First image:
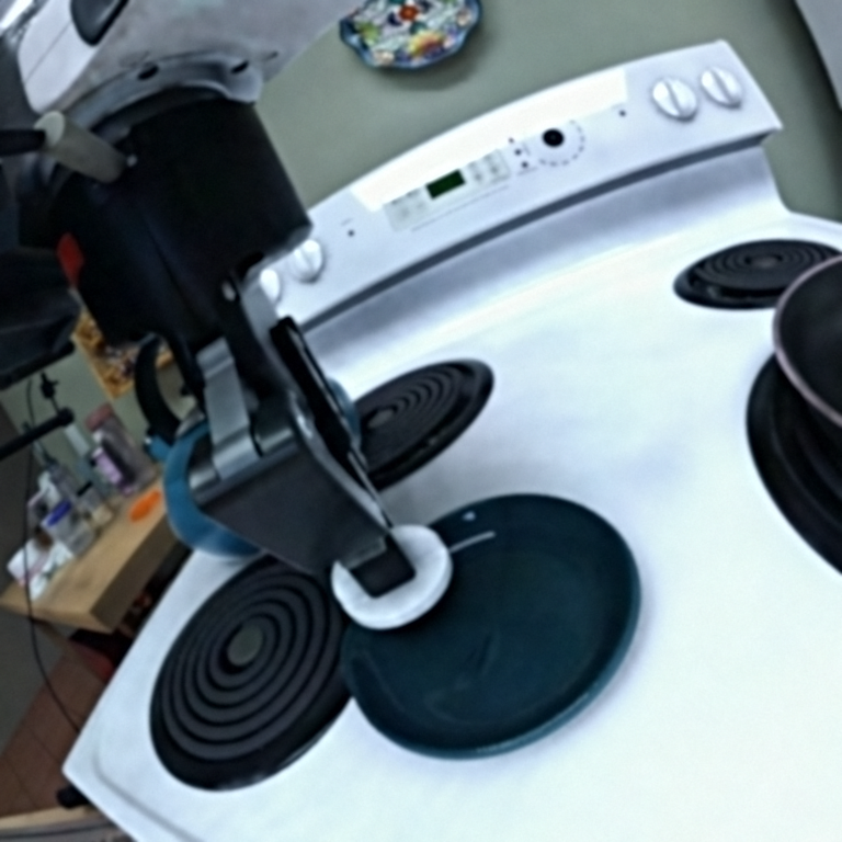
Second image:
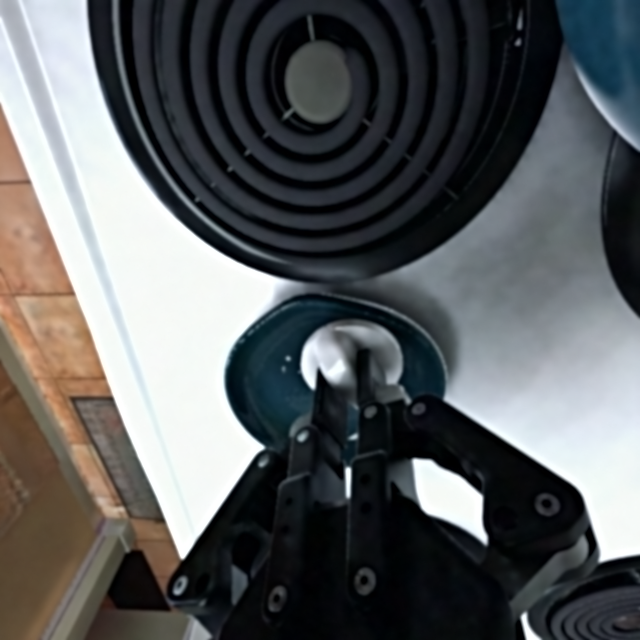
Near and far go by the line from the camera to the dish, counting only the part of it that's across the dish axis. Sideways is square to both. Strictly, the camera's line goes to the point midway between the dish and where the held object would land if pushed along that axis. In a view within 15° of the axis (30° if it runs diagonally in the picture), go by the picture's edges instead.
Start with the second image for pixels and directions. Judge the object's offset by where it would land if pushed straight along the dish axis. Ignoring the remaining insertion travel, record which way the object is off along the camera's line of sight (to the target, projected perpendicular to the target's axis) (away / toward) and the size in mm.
Toward, 33.2 mm
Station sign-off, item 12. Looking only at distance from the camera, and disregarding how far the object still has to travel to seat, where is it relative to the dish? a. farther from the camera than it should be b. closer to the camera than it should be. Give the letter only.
b
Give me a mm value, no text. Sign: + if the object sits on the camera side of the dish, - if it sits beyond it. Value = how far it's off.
33.2
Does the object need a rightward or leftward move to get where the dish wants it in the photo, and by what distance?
Leftward, 9.8 mm
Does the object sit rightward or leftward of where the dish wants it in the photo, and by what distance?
Rightward, 9.8 mm
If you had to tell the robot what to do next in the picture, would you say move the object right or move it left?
I'd say move it left.
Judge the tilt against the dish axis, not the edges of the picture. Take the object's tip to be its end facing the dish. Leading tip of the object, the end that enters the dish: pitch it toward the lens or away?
Away
